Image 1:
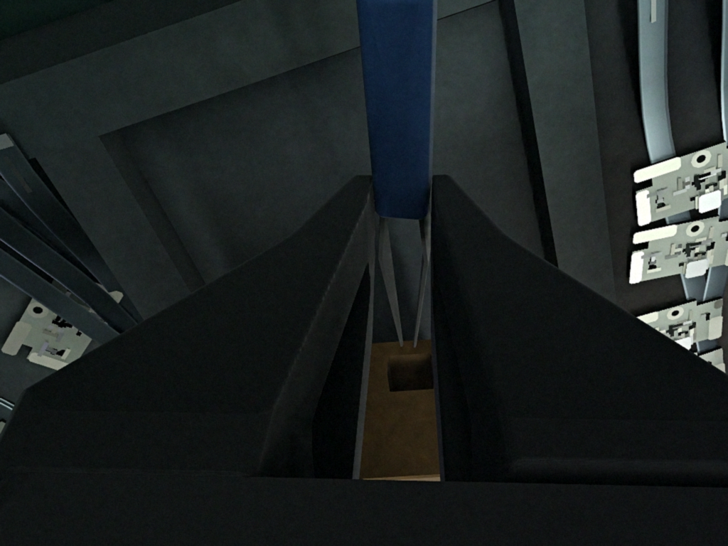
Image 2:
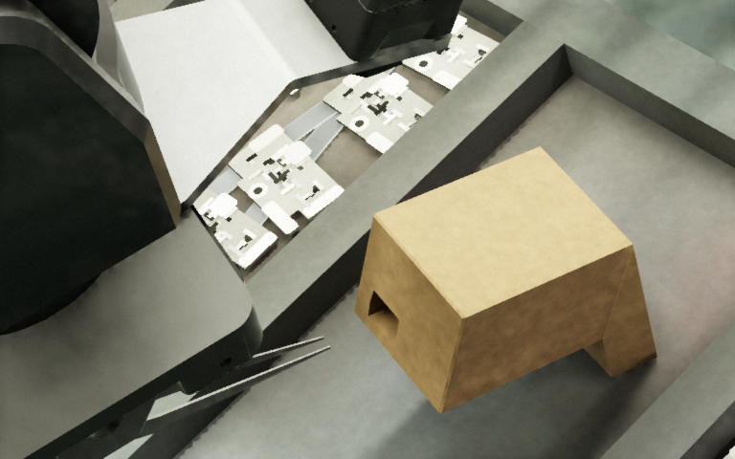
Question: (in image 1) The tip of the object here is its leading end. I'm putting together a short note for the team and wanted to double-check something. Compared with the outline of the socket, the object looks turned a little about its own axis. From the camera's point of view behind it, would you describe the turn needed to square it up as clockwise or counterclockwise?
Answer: Counterclockwise
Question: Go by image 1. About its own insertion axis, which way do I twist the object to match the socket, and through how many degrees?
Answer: Counterclockwise, through 9 degrees.
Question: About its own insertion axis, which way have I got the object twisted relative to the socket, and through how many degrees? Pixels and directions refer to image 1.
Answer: Clockwise, through 9 degrees.
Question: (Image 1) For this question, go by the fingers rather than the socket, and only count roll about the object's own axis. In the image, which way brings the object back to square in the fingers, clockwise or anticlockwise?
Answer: anticlockwise
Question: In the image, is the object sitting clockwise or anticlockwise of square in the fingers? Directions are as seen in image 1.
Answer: clockwise
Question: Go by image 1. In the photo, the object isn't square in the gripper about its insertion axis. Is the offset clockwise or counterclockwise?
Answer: Clockwise
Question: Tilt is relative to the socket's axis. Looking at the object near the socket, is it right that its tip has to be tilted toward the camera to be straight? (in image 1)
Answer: Yes
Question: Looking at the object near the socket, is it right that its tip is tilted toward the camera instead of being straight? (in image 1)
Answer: No
